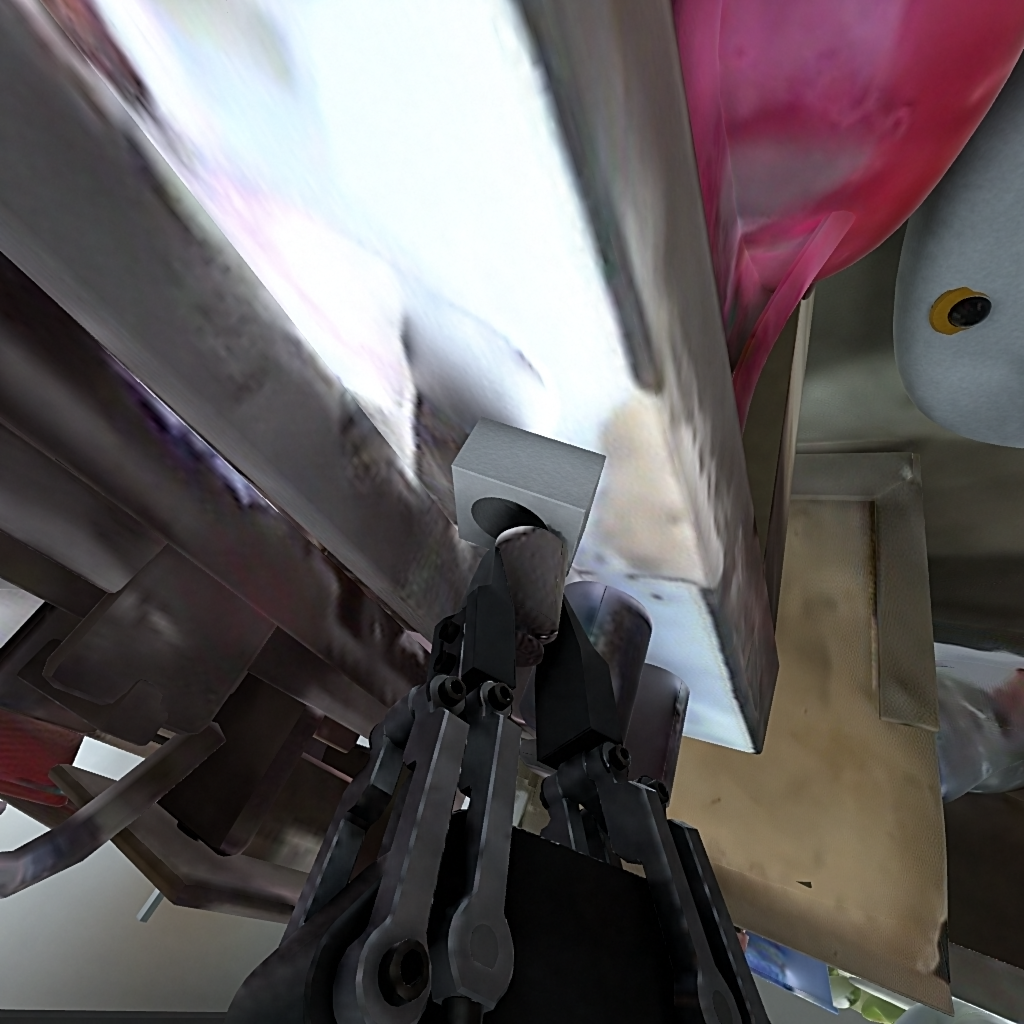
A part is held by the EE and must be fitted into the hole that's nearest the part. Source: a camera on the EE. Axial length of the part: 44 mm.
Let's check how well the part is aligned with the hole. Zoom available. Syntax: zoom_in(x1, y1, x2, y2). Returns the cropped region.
zoom_in(430, 470, 640, 680)
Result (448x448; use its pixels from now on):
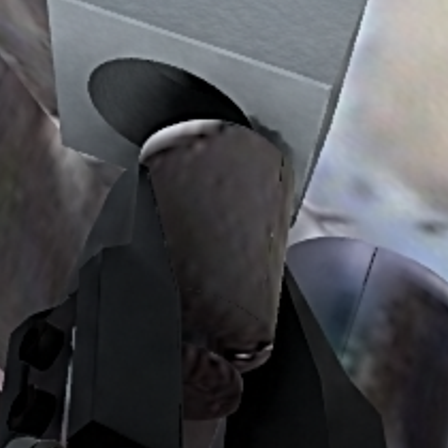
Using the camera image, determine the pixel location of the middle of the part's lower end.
(219,160)
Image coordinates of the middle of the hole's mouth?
(170,116)
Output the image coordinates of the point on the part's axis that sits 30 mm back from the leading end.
(186,313)
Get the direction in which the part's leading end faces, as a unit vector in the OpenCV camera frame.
[0.19, -0.72, 0.66]
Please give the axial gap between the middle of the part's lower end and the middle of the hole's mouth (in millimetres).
4.7 mm
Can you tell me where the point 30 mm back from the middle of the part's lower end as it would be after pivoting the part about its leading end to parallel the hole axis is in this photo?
(152,315)
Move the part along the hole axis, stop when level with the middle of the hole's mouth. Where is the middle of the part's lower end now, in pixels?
(228,139)
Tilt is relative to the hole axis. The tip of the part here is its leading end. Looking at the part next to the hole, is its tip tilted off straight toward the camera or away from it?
Its tip is tilted off away from the camera.
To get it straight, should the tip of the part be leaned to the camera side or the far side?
Lean it 9° to the camera side.
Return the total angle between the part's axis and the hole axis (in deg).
12°
